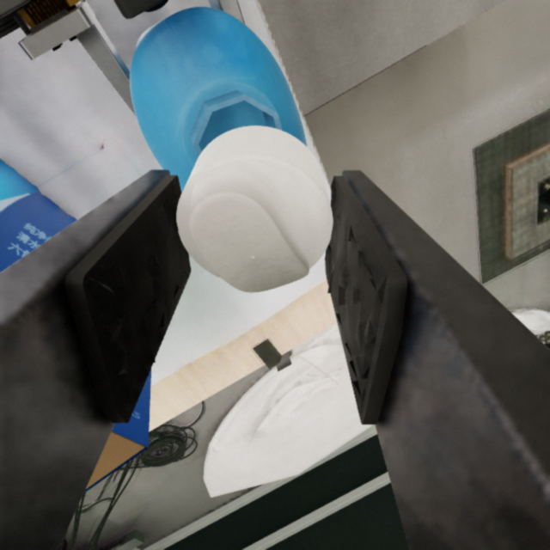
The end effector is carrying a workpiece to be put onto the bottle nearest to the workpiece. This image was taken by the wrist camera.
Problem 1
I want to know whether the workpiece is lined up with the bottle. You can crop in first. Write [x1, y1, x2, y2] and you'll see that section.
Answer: [120, 40, 370, 290]
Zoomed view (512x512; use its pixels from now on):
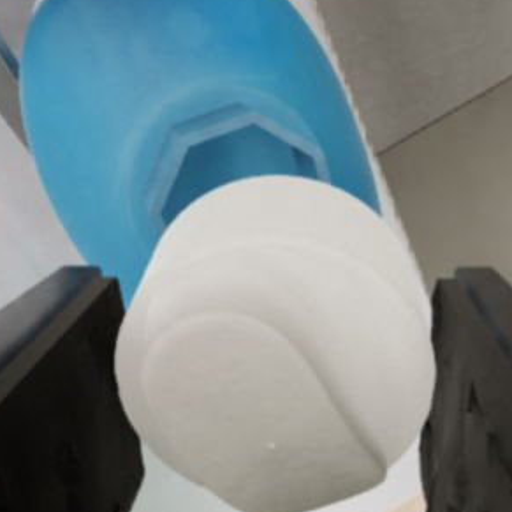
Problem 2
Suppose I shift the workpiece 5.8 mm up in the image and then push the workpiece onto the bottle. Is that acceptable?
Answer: Not yet. Tilt the workpiece's tail end 16 degrees right and 10 degrees up in the image, pivoting on its leading end. Then make that move, and guide it straight on.
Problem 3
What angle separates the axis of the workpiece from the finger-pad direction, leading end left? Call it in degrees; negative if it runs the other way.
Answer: 0
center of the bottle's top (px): (248, 218)
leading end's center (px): (282, 313)
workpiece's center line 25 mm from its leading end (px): (270, 449)
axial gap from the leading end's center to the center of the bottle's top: 22.3 mm
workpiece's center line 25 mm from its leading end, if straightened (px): (346, 404)
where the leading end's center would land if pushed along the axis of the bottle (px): (245, 261)
